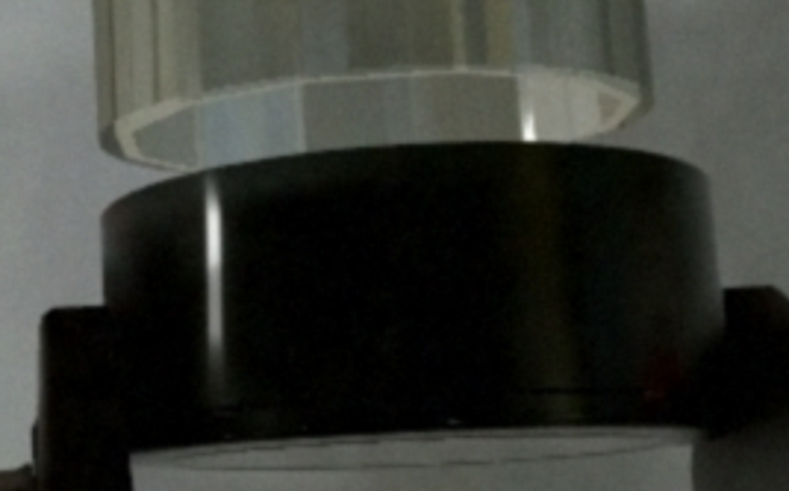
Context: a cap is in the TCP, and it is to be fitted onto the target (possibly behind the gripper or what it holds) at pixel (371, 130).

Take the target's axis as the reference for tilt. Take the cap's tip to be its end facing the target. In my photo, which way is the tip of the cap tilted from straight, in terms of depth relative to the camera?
Away from the camera

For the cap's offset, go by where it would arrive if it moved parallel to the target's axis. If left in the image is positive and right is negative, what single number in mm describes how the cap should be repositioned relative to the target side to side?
+1.9 mm

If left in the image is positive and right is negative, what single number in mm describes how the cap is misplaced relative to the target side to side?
-1.9 mm

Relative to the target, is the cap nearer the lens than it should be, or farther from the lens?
Nearer

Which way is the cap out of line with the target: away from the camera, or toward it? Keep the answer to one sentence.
It is out of line toward the camera.

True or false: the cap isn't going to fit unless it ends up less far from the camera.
False
